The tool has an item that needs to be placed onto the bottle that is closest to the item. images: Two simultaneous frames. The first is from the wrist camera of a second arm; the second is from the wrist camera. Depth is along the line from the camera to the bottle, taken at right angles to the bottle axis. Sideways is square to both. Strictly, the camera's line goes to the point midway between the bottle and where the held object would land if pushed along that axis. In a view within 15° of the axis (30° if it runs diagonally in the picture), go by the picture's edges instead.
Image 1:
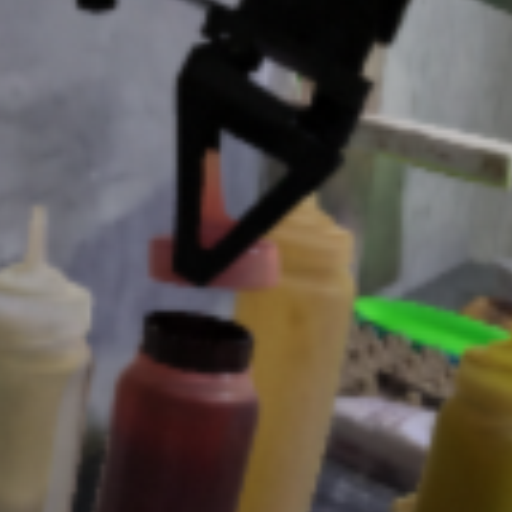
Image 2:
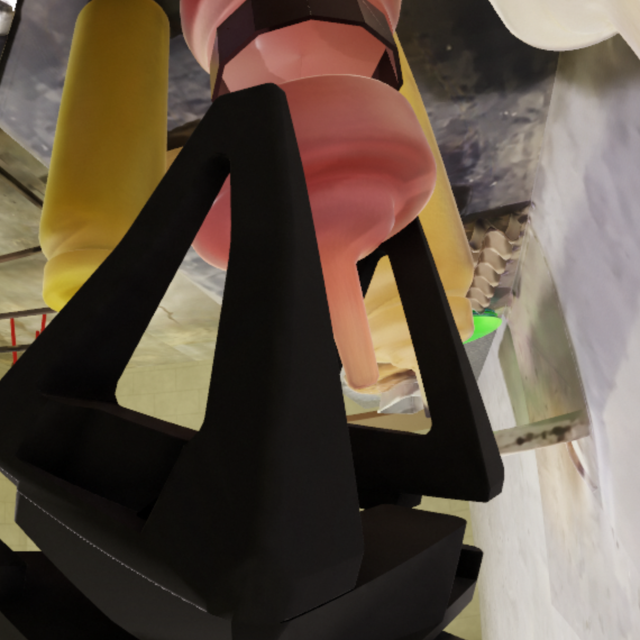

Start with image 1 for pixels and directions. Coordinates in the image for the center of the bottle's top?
[198, 325]
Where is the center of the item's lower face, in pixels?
[213, 280]
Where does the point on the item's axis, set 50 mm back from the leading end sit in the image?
[213, 160]
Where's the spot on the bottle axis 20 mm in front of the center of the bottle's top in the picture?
[204, 280]
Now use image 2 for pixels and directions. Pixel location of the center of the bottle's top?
[310, 91]
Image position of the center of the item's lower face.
[298, 158]
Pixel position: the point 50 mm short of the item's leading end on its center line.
[358, 367]
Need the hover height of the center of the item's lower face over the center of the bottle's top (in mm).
21.4 mm
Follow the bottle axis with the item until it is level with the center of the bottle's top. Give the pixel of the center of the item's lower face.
[287, 90]
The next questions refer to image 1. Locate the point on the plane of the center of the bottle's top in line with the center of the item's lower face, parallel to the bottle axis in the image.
[206, 329]
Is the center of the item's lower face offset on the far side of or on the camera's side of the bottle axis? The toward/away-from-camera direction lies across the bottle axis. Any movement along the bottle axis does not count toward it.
camera's side
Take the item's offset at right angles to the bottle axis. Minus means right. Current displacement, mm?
-3.8 mm
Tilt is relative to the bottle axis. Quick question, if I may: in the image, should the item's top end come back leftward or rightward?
It should come back 6° rightward.
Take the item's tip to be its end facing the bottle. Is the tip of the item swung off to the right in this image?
Yes.
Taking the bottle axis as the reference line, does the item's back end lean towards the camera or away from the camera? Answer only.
away
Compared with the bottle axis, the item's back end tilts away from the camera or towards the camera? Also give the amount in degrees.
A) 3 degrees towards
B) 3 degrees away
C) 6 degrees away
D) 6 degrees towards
B
